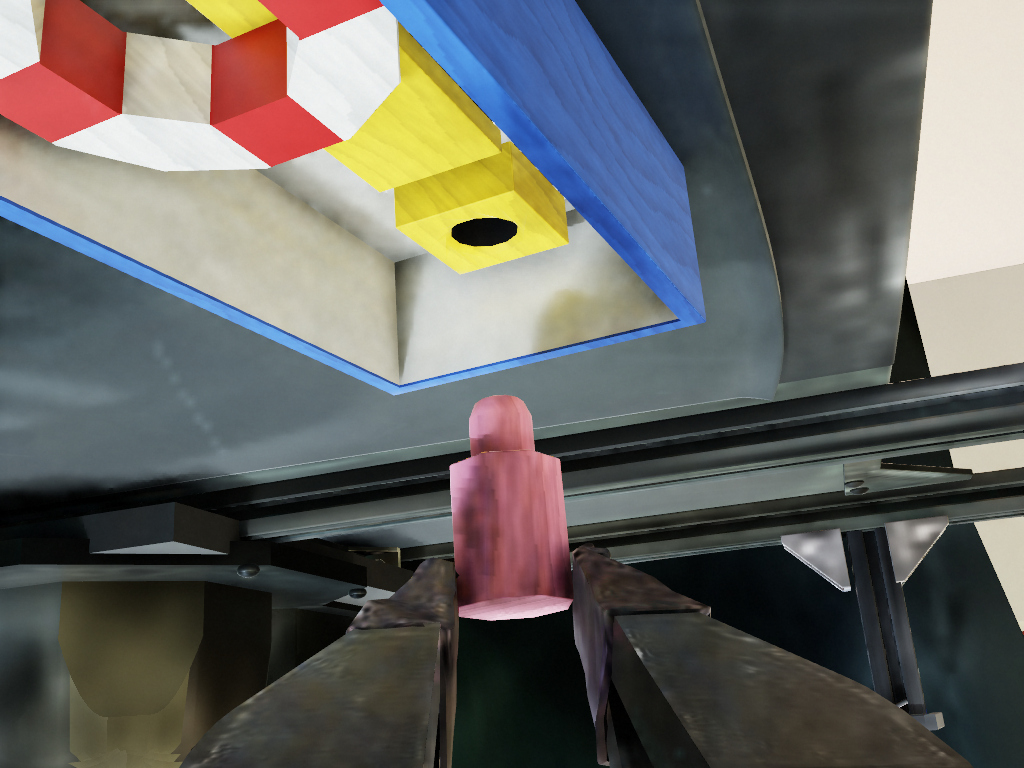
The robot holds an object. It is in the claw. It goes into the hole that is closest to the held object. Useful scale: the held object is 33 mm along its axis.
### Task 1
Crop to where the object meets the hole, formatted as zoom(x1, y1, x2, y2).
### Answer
zoom(170, 30, 790, 650)
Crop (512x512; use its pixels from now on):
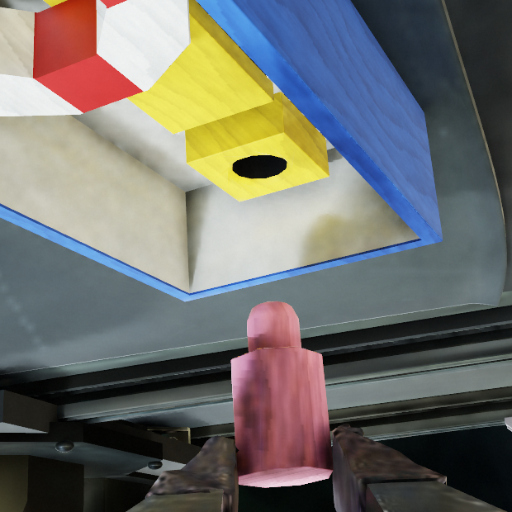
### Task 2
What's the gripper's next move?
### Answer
Tilt the object's rear end 5° away from the camera, pivoting on its leading end. Move the object 1.7 mm towards the camera. Then slide it straight in.
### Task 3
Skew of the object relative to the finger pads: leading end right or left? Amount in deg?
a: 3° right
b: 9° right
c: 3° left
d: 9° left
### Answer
c
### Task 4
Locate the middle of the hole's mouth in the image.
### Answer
(260, 170)
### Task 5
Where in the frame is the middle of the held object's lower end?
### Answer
(271, 308)
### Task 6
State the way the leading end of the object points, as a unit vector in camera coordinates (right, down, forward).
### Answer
[-0.08, -0.92, 0.39]
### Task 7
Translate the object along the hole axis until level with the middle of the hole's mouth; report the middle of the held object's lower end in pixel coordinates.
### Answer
(261, 174)
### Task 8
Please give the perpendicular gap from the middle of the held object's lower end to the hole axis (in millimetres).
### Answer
1.7
